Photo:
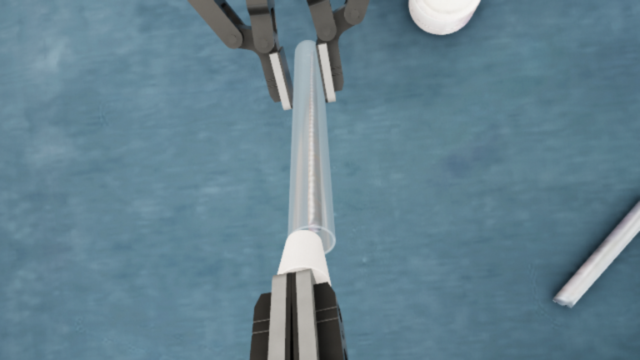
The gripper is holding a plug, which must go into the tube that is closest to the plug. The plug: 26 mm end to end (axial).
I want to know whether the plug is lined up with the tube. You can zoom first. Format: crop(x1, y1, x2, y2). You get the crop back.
crop(240, 190, 360, 310)
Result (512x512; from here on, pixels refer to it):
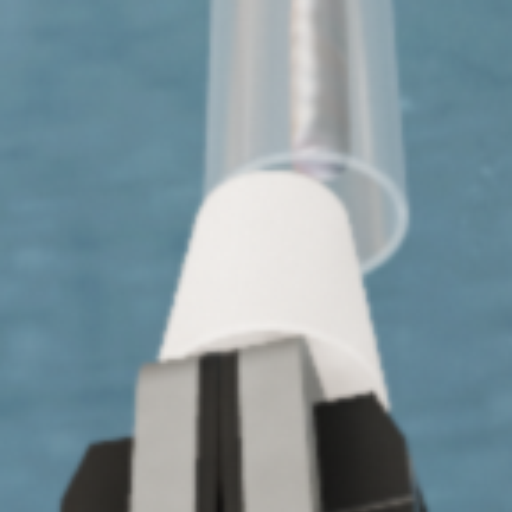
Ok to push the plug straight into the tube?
No. Swing the plug's tail end 10° away from the viewer, pivoting on its leading end. Move the plug 3.4 mm to the right and 4.5 mm away from the viewer. Then push it straight in.
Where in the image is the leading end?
[272, 227]
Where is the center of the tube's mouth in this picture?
[306, 224]
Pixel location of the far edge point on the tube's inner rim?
[306, 282]
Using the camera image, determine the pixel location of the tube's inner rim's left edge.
[214, 226]
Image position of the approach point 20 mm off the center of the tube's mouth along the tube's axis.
[309, 388]
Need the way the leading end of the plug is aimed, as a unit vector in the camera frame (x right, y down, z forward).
[-0.02, -0.51, 0.86]
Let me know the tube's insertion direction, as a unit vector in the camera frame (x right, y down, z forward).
[-0.03, -0.65, 0.76]
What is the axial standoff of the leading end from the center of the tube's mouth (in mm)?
4.1 mm
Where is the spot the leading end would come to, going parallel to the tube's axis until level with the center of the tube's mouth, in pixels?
[272, 195]
